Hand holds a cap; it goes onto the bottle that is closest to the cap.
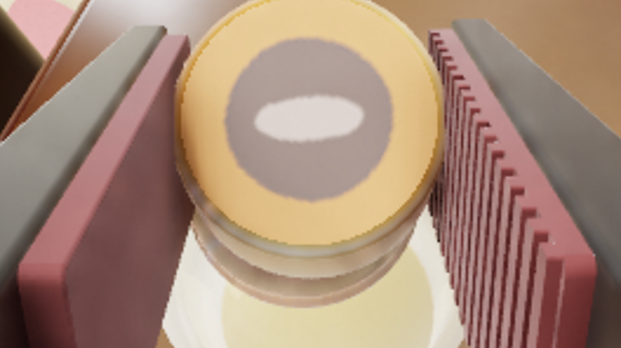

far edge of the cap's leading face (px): [290, 32]
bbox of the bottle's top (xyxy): [186, 69, 417, 295]
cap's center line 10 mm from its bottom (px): [309, 128]
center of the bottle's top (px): [301, 181]
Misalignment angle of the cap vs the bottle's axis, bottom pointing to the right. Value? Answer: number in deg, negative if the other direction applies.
-1.5
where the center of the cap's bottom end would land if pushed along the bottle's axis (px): [314, 180]
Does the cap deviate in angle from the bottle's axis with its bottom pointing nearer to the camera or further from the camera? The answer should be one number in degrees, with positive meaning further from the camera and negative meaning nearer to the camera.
1.1
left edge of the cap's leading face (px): [185, 173]
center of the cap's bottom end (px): [310, 152]
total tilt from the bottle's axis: 1.8°
